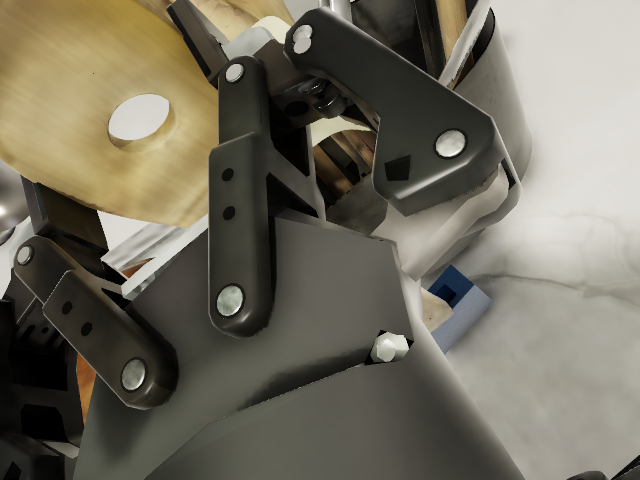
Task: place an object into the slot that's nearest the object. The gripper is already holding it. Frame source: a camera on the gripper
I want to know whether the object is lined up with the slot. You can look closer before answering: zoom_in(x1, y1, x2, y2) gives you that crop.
zoom_in(370, 240, 510, 380)
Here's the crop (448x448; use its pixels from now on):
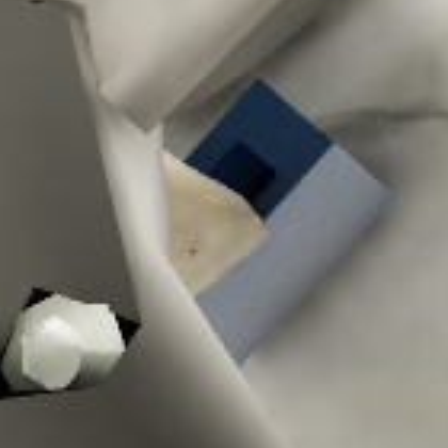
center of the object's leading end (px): (214, 257)
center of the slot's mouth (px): (213, 205)
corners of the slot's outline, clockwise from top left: (238, 138), (278, 173), (187, 273), (150, 237)
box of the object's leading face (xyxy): [160, 205, 269, 308]
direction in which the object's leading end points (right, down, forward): [0.51, 0.33, 0.80]
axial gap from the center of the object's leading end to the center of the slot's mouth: 3.4 mm
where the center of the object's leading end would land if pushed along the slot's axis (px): (220, 260)
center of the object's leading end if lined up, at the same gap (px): (207, 201)
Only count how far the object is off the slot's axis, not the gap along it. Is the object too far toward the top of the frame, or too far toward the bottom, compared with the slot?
Too far toward the bottom
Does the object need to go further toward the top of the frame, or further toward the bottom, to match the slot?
Further toward the top
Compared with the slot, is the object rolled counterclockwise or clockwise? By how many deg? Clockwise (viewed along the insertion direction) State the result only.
clockwise, 8.6 degrees
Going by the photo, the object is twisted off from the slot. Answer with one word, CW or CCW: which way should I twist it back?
CCW
